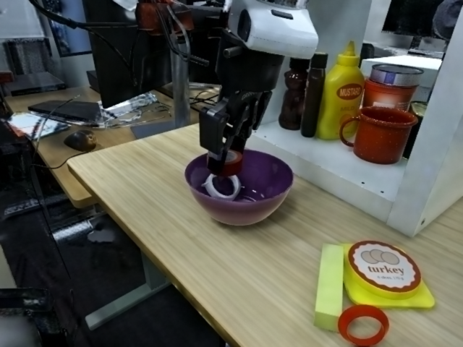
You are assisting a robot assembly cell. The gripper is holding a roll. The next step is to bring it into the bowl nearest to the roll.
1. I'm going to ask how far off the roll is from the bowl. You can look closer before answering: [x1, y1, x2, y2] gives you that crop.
[90, 77, 360, 347]
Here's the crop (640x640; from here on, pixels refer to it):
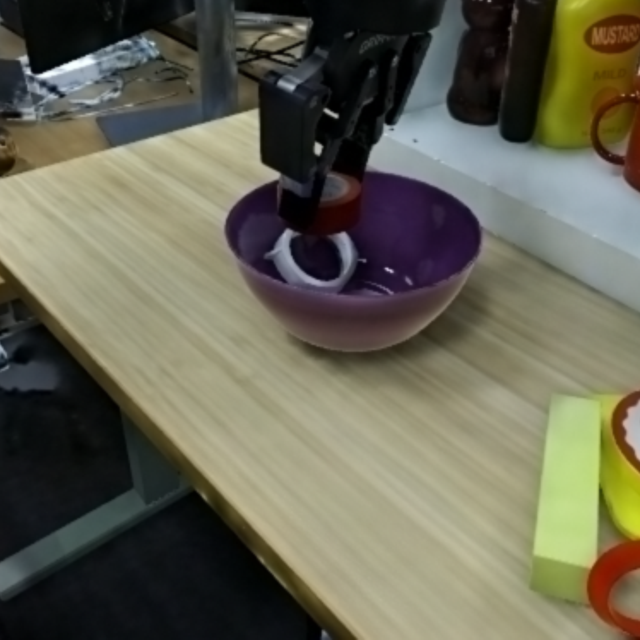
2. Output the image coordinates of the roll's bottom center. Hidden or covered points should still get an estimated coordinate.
(319, 215)
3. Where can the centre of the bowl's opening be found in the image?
(353, 223)
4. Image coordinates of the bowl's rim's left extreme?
(228, 219)
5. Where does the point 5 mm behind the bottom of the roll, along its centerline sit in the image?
(319, 207)
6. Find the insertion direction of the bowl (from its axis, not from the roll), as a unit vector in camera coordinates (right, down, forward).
[-0.03, 0.87, 0.49]
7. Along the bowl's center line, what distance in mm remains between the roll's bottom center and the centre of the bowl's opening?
1.7 mm
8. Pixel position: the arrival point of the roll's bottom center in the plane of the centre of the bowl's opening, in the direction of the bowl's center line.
(319, 217)
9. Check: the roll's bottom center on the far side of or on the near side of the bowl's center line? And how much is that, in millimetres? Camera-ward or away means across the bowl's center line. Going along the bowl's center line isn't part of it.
Far side, 6.1 mm
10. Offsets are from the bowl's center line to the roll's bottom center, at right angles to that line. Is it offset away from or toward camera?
Away
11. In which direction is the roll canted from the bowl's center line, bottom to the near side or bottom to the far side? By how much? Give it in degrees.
Far side, 1°
